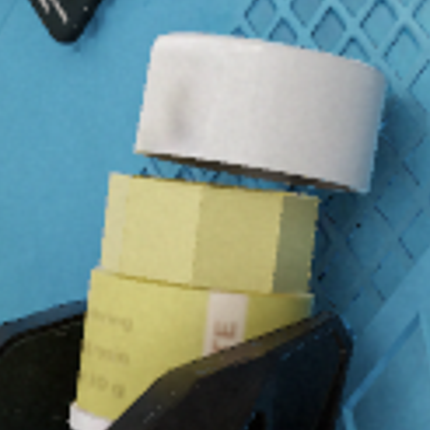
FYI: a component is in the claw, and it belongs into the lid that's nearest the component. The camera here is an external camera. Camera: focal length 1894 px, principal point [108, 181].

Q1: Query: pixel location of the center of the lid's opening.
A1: [251, 172]
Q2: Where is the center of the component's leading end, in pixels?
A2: [214, 185]
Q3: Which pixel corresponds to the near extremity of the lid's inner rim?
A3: [253, 166]
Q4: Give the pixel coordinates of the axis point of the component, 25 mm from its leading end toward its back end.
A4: [194, 354]
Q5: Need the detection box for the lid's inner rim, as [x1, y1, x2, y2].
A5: [143, 152, 358, 191]
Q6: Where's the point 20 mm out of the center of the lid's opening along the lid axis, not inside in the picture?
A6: [228, 307]
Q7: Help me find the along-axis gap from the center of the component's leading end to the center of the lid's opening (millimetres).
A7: 2.8 mm
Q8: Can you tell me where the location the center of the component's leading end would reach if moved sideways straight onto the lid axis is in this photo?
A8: [247, 190]
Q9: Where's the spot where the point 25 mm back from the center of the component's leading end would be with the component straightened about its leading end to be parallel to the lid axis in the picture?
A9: [184, 354]
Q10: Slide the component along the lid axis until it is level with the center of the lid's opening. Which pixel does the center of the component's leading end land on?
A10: [217, 166]
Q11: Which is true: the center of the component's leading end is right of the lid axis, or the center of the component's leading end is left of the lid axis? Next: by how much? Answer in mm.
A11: left, 5.0 mm
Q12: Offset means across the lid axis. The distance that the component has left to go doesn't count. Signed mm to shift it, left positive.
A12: -5.0 mm
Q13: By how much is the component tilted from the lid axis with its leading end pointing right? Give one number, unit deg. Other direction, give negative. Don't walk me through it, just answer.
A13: -3
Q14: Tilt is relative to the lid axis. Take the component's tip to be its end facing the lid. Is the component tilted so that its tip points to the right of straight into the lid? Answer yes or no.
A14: no
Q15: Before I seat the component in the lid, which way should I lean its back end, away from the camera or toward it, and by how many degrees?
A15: Toward the camera, by 4 degrees.
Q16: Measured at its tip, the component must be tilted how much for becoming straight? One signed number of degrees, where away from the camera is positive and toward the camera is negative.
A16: +4°
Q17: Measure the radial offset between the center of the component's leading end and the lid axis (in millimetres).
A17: 5.0 mm
